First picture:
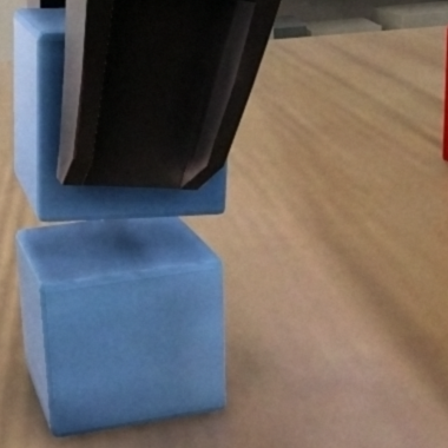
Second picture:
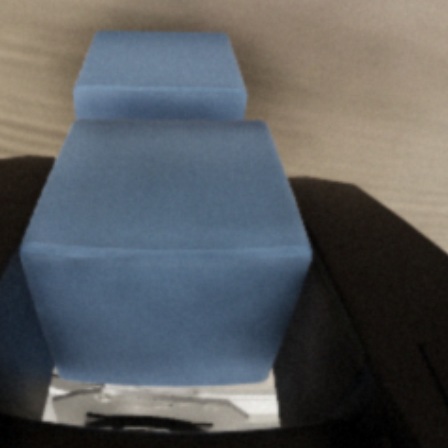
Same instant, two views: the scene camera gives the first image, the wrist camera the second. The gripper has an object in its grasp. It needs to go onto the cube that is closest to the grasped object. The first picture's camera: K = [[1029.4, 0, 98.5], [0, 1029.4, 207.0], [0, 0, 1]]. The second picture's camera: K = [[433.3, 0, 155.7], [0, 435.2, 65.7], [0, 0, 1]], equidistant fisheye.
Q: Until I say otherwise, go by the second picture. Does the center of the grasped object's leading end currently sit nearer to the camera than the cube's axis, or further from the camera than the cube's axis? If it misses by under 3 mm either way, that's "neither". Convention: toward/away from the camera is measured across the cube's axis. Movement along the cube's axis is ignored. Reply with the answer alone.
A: neither

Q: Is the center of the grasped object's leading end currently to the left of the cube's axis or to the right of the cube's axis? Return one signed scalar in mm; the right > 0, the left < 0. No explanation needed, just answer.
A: 2.1

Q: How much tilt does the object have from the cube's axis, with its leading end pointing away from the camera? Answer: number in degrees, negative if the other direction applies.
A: 5.3
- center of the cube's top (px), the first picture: (112, 241)
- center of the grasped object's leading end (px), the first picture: (113, 192)
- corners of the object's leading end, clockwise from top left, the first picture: (12, 172), (173, 166), (227, 214), (38, 223)
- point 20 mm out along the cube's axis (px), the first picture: (103, 122)
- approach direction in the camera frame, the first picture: [0.08, 0.95, 0.29]
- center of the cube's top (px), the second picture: (158, 160)
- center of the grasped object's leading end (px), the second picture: (168, 194)
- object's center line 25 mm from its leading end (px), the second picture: (167, 322)
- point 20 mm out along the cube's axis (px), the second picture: (152, 247)
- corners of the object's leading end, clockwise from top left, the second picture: (71, 116), (269, 118), (247, 253), (87, 251)
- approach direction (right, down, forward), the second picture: [0.04, -0.46, 0.89]
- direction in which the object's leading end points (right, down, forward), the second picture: [0.03, -0.38, 0.93]
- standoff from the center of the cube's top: 9.0 mm
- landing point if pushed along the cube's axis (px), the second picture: (169, 159)
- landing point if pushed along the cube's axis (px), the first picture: (117, 245)

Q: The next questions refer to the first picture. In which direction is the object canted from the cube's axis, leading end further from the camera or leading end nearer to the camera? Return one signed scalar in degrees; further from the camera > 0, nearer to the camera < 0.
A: -0.4
